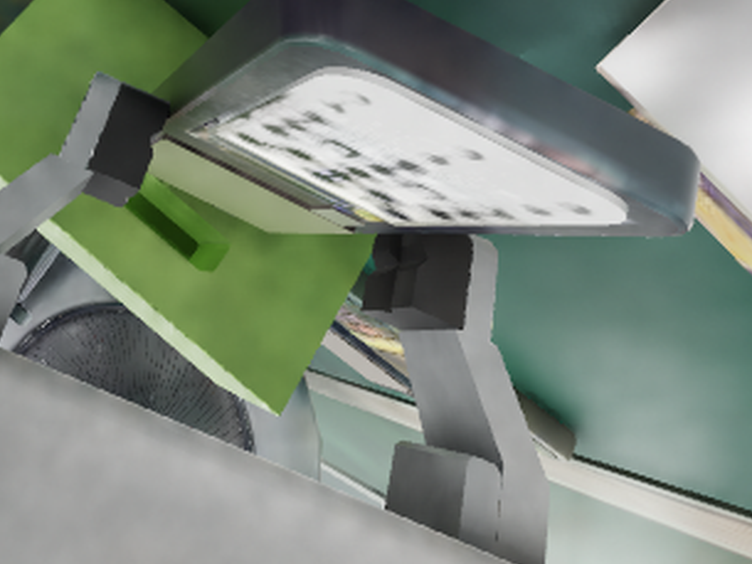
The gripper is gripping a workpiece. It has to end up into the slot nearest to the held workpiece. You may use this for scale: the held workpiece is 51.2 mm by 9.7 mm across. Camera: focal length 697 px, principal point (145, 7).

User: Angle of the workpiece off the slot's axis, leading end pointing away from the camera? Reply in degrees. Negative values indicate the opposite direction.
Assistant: 4
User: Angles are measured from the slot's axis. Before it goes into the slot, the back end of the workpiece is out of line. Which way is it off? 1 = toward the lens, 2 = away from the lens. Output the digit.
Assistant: 1
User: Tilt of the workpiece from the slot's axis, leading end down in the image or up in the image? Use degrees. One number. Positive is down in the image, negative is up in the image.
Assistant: 0
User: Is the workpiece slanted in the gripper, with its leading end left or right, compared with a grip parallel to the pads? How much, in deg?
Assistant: 2 deg left
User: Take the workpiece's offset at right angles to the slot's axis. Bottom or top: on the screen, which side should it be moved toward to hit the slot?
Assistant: bottom
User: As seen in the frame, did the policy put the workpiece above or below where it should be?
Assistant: Above
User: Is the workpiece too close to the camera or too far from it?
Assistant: Too far
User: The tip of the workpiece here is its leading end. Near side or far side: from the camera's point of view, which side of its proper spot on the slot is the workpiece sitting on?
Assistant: Far side
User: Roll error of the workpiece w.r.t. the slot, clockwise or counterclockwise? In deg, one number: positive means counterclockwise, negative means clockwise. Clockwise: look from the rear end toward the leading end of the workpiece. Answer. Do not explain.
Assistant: 14
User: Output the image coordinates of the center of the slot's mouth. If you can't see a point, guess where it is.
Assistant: (146, 197)
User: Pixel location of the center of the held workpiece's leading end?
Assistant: (193, 178)
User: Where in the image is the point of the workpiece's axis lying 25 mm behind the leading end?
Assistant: (218, 172)
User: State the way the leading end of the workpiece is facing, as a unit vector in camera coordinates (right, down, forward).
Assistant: [-0.18, 0.30, 0.94]
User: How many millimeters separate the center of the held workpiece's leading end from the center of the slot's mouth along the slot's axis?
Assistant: Unclear from nearly end-on: about 0 to 9 mm. A side view would help.
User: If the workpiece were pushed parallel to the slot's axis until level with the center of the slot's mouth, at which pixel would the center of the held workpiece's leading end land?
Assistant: (190, 179)
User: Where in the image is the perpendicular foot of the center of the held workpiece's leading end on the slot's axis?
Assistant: (148, 197)
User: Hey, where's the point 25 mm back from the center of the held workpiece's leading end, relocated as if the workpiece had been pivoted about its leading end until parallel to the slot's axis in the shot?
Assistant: (224, 169)
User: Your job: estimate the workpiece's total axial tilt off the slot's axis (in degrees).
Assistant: 4
